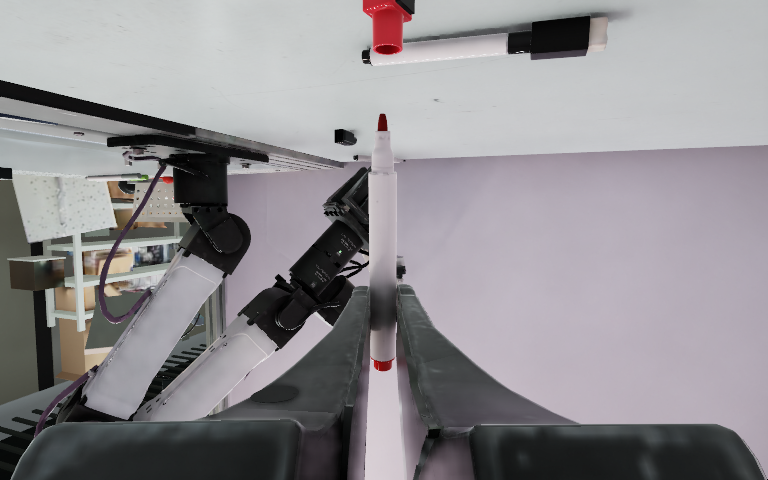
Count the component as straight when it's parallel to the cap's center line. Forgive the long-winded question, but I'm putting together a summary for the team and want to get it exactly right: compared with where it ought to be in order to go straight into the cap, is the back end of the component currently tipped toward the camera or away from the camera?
Away
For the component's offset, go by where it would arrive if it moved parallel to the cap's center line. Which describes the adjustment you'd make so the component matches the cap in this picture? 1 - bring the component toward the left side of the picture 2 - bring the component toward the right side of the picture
2
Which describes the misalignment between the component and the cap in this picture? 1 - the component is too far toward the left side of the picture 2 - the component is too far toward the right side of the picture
1
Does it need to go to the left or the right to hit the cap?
right
